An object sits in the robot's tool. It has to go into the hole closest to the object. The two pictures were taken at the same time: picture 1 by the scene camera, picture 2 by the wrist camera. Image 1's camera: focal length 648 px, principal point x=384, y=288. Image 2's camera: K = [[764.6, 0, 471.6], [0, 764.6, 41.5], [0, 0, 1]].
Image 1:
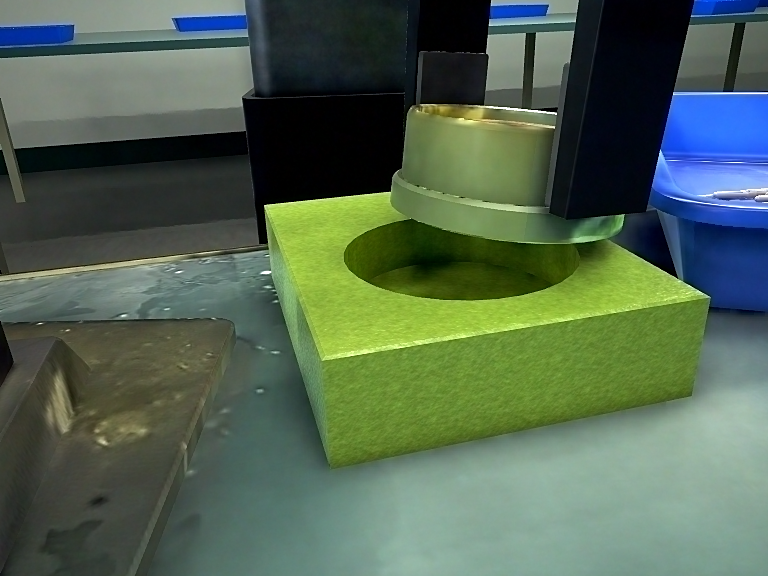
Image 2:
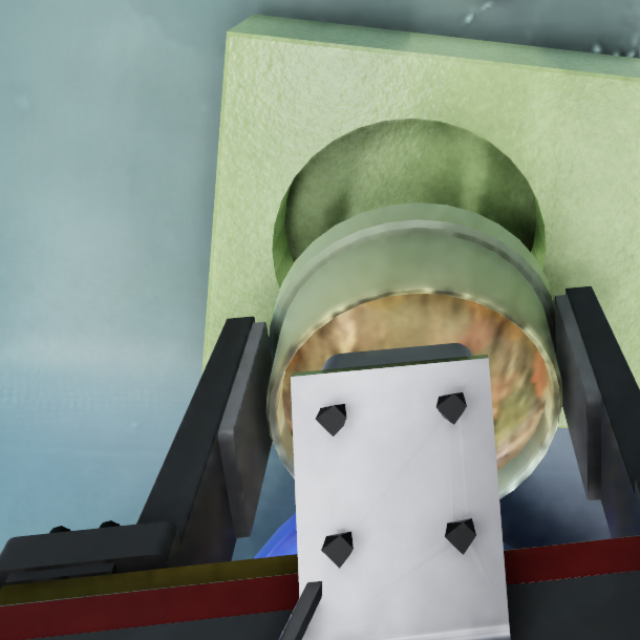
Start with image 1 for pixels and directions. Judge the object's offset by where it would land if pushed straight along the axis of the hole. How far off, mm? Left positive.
-13.5 mm
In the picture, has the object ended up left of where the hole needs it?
No
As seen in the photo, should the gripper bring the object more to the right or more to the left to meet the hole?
It should bring it more to the left.
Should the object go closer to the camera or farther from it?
Closer
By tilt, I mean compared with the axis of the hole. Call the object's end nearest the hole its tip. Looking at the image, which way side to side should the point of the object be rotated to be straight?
Right
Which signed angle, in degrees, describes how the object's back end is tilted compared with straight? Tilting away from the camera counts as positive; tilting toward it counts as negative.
+5°
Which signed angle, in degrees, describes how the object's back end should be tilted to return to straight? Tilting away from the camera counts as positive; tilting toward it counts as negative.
-5°
